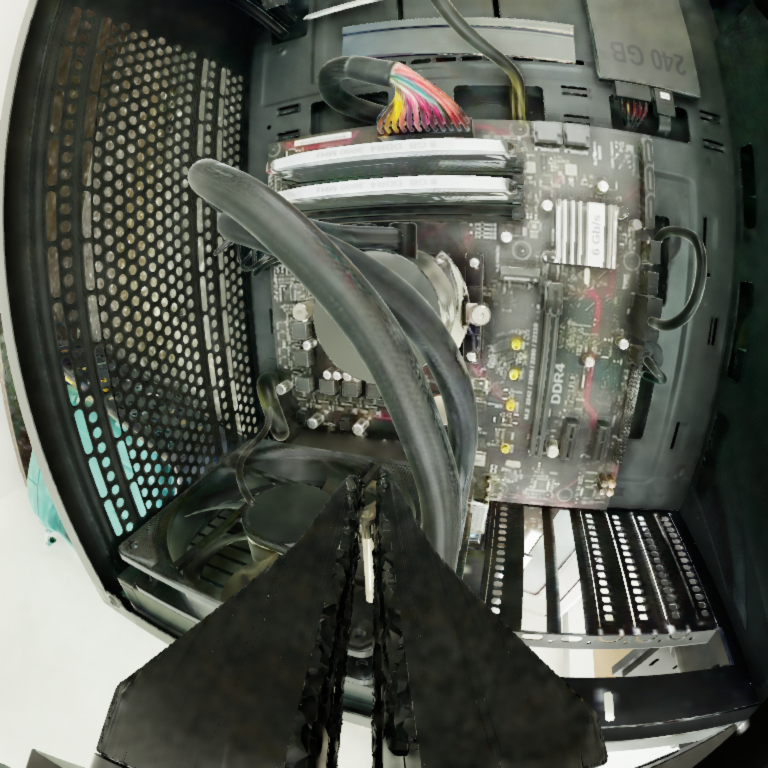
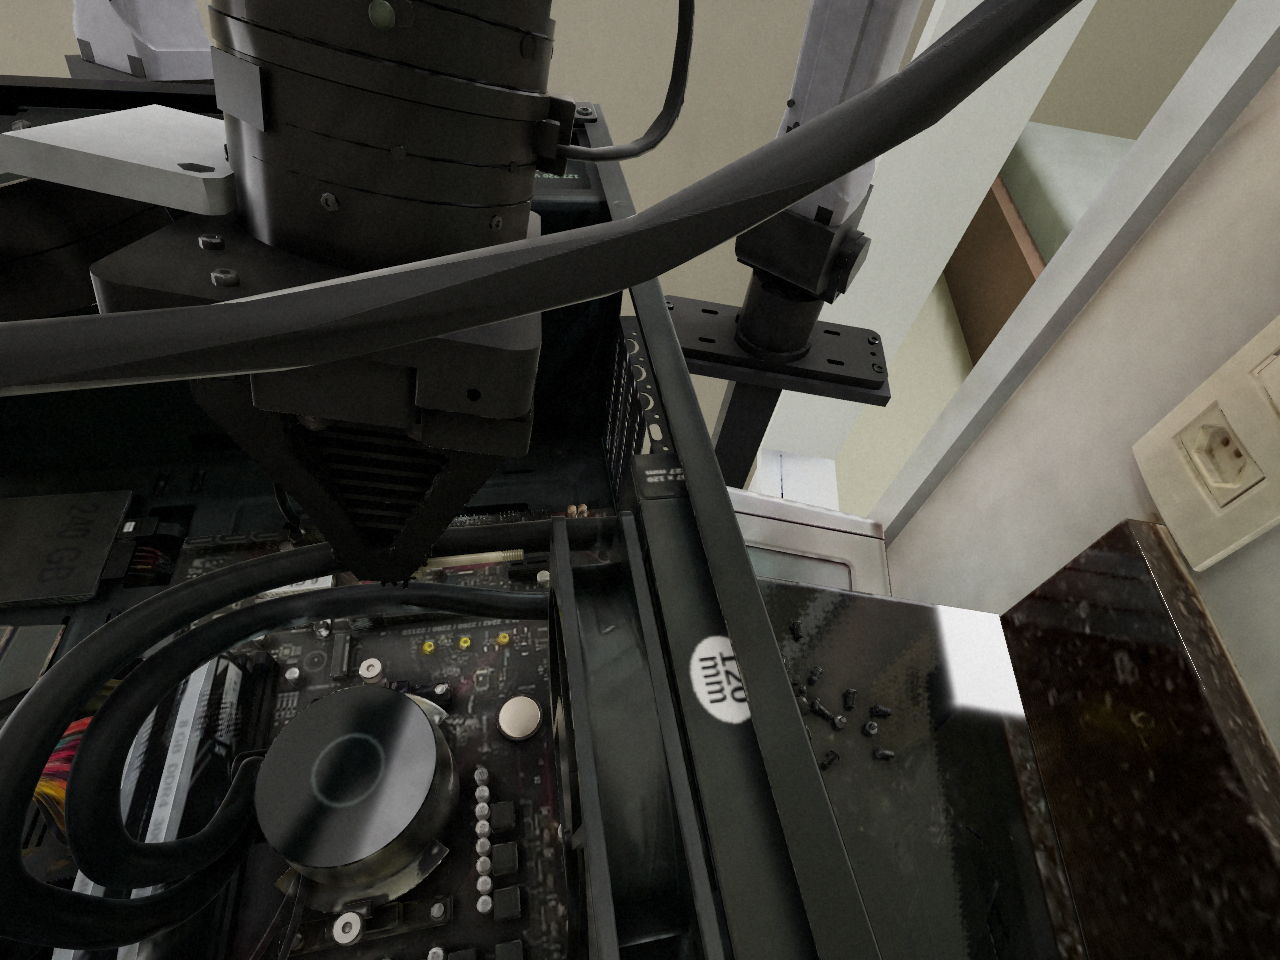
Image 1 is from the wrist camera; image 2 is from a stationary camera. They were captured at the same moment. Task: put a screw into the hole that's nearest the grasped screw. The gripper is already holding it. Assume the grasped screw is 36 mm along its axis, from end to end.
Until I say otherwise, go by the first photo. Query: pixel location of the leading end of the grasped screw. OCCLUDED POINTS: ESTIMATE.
(371,599)
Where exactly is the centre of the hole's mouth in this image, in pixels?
(358,633)
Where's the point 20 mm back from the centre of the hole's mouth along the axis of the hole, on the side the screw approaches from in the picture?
(355,595)
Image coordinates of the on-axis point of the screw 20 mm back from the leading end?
(369,556)
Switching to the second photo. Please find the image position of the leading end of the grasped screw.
(523,554)
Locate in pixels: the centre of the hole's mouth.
(552,541)
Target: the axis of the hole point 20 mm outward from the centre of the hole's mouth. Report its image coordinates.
(485,548)
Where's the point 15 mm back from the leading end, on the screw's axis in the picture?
(474,558)
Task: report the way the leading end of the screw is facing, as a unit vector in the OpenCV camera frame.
[0.98, -0.08, 0.20]
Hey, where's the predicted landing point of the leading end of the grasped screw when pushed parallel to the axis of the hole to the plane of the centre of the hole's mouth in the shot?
(552,551)
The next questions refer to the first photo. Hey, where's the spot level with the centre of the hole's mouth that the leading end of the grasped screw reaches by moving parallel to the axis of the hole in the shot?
(372,615)
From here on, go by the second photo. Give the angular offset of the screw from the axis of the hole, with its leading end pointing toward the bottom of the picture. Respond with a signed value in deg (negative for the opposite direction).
0
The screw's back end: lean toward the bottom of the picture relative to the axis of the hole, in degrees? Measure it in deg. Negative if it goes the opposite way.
0
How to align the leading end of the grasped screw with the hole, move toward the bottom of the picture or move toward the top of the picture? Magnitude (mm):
2.9 mm up
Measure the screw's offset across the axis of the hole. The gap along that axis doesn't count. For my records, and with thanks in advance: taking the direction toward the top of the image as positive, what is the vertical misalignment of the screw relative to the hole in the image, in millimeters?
-2.9 mm
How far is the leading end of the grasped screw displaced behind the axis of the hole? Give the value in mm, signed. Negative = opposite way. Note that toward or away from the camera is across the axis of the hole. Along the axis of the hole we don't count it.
8.1
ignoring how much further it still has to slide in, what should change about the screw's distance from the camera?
make it closer
